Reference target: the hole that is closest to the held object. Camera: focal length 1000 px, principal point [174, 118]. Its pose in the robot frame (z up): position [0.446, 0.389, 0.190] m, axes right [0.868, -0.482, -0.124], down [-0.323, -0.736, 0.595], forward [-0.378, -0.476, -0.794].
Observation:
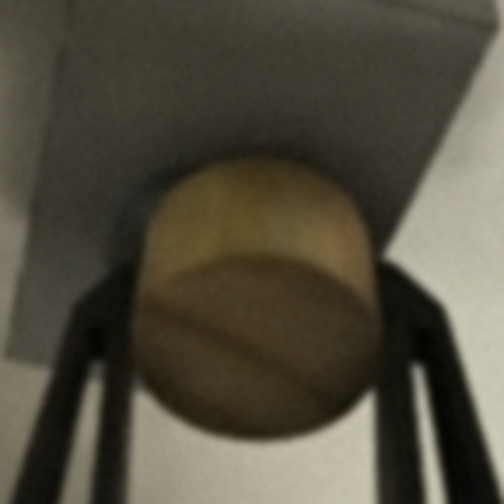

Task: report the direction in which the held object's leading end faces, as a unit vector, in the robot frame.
[-0.10, -0.08, -0.99]

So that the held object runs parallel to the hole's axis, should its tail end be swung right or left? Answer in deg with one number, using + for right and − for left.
-3

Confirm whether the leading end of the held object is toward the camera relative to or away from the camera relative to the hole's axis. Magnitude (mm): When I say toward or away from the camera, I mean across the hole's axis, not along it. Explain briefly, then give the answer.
Leading end at [256, 250], hole at [211, 253]
Gap along the axis ≈ 4.9 mm
Pushed straight in, it lands at [258, 226]
Its miss has a component of 32.3 px toward the camera
Scale that way ≈ 4.87 px/mm
Offset = 32.3 / 4.87 = 6.6 mm
Final answer: Toward, 6.6 mm

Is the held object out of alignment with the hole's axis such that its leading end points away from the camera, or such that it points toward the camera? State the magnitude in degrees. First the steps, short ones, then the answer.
If it were straight, the held object would be seen about 44° from end-on
It's seen about 37° from end-on
Its tail end leans 44 - 37 = 7° toward the camera, so its leading end points away from the camera
Final answer: Away, 7°

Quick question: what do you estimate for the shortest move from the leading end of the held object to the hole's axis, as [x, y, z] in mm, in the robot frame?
[-9.0, -2.2, 0.0]

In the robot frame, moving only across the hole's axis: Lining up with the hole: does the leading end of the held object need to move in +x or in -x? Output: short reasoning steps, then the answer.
Move right ≈ -6.5 mm, along [0.85, -0.52, 0.00]
Move away from the camera ≈ 6.6 mm, along [-0.52, -0.85, 0.00]
x: -6.5 × 0.85 + 6.6 × -0.52 = -9.0 mm
Final answer: -x

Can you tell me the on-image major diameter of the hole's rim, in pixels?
227 px

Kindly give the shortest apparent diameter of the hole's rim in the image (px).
162 px

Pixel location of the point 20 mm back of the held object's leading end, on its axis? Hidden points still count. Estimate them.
[256, 347]

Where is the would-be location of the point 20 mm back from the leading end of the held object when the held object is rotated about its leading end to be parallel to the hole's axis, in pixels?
[246, 360]

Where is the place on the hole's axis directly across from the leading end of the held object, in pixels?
[208, 277]
